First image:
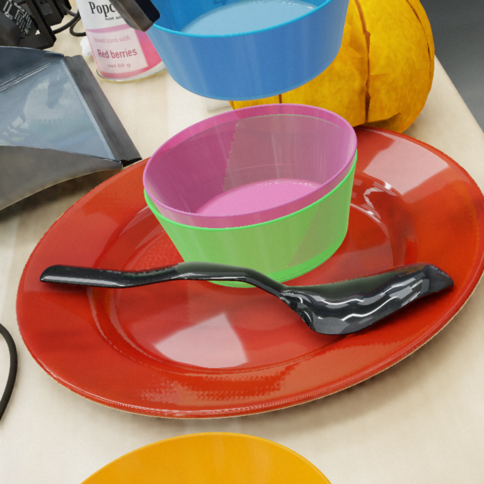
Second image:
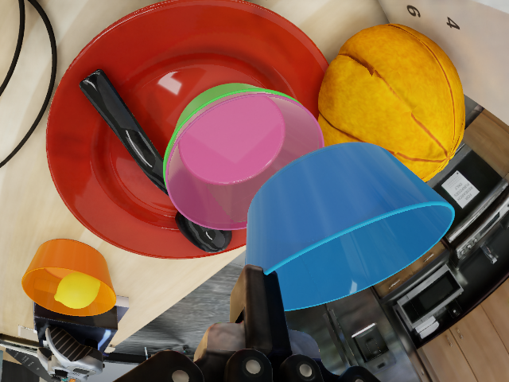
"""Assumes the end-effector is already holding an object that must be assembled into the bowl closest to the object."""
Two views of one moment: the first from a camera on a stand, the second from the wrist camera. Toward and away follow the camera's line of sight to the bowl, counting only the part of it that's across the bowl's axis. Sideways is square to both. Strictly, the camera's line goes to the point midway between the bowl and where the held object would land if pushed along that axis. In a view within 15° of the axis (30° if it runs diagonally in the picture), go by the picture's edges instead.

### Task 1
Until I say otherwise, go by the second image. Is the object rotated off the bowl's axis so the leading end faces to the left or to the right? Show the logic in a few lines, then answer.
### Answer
Leading end at (325, 200)
30 mm back along its center line: (343, 243)
If it were straight, that would be at (350, 237)
The difference has a component of 8.6 px to the left
At about 1.82 px/mm, that's 8.6 / 1.82 = 4.7 mm
Its back end leans asin(4.7 / 30) = 9° that way, so its leading end points to the right
Final answer: right
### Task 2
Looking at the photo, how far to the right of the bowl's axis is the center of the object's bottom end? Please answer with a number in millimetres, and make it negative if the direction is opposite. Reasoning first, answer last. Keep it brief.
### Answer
Leading end at (325, 200), bowl at (251, 173)
Gap along the axis ≈ 47.4 mm
Pushed straight in, it lands at (292, 155)
Its miss has a component of 44.7 px to the right
Scale that way ≈ 1.4 px/mm
Offset = 44.7 / 1.4 = 31.9 mm
Final answer: +31.9
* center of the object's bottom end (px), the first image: (253, 50)
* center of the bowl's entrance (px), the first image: (248, 156)
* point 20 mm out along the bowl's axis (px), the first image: (241, 124)
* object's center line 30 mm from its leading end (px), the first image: (245, 1)
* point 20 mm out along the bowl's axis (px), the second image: (260, 191)
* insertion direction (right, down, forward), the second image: [-0.31, -0.65, 0.69]
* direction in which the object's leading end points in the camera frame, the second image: [-0.21, -0.77, 0.61]
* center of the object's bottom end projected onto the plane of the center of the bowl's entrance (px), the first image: (269, 125)
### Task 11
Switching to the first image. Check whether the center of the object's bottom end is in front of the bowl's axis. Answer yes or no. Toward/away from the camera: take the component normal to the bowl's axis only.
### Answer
no
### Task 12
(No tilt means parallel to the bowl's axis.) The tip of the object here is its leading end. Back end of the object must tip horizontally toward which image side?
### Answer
Left
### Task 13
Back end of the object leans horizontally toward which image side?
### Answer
Right
